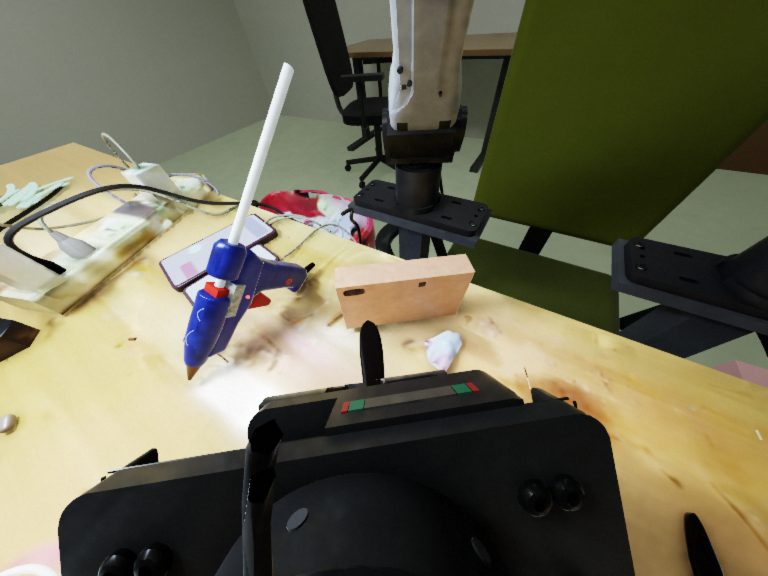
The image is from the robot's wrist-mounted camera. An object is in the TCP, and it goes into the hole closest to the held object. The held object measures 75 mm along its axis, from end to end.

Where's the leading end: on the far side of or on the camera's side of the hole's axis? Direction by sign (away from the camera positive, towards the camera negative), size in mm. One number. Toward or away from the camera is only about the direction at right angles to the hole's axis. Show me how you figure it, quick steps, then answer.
Leading end at (368, 321), hole at (354, 292)
Gap along the axis ≈ 30.7 mm
Pushed straight in, it lands at (364, 289)
Its miss has a component of 1.5 px towards the camera
Scale that way ≈ 0.74 px/mm
Offset = 1.5 / 0.74 = 2.0 mm
So: -2.0
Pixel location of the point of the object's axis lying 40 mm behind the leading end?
(373, 376)
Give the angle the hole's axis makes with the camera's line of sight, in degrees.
52°
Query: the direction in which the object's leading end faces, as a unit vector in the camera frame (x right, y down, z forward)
[-0.12, -0.80, 0.59]
